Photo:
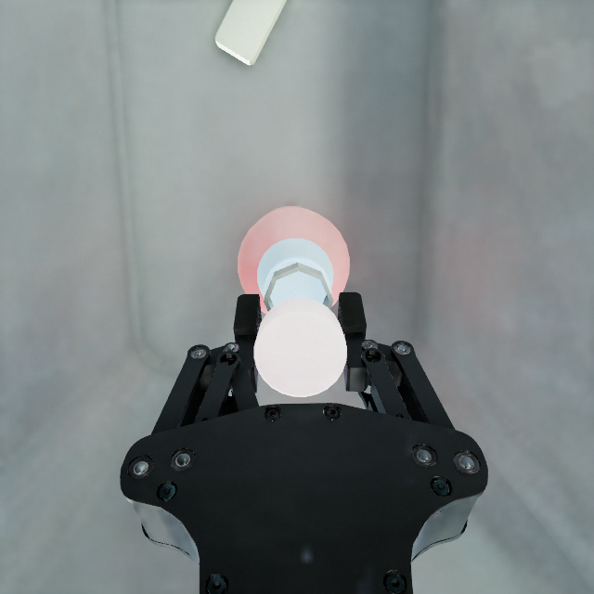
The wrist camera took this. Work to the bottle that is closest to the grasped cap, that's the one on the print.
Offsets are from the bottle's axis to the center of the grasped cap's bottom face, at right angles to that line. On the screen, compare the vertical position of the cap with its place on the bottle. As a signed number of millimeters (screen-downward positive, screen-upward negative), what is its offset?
+12.9 mm
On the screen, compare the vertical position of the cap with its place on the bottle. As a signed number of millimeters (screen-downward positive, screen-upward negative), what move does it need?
-12.9 mm
